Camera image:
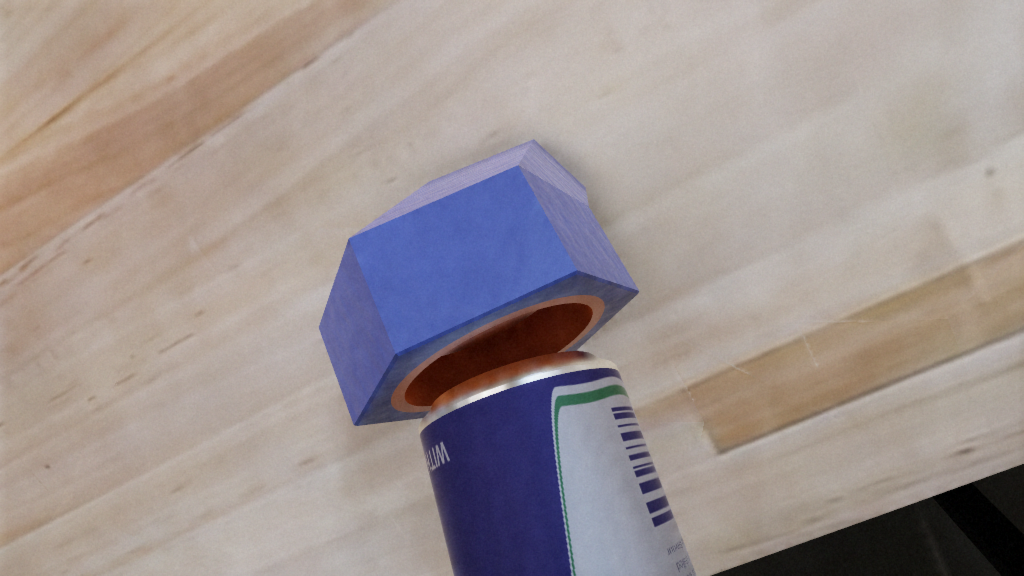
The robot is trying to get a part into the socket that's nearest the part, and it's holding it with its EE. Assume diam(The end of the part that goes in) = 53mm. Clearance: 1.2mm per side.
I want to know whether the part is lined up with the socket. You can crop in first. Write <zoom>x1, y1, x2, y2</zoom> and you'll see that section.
<zoom>340, 96, 820, 576</zoom>
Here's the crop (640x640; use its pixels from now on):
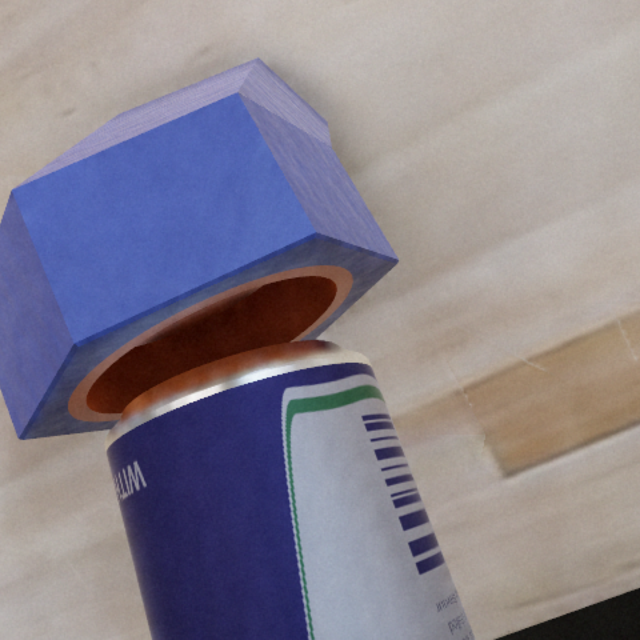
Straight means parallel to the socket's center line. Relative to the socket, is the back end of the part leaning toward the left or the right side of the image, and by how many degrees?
Toward the left side, 8 degrees
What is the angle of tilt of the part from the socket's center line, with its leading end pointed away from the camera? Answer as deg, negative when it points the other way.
0
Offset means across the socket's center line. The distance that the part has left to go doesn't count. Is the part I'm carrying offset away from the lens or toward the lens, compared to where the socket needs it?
It's offset toward the lens.
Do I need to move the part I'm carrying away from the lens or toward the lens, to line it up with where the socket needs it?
I need to move it away from the lens.
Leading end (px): (232, 383)
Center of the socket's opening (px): (215, 349)
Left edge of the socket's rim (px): (91, 409)
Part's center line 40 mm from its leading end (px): (297, 596)
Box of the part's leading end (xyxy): [118, 337, 342, 422]
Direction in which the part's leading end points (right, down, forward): [-0.29, -0.89, 0.36]
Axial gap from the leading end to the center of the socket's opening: 8 mm
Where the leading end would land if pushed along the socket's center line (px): (213, 345)
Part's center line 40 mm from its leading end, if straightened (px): (327, 583)
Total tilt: 8°
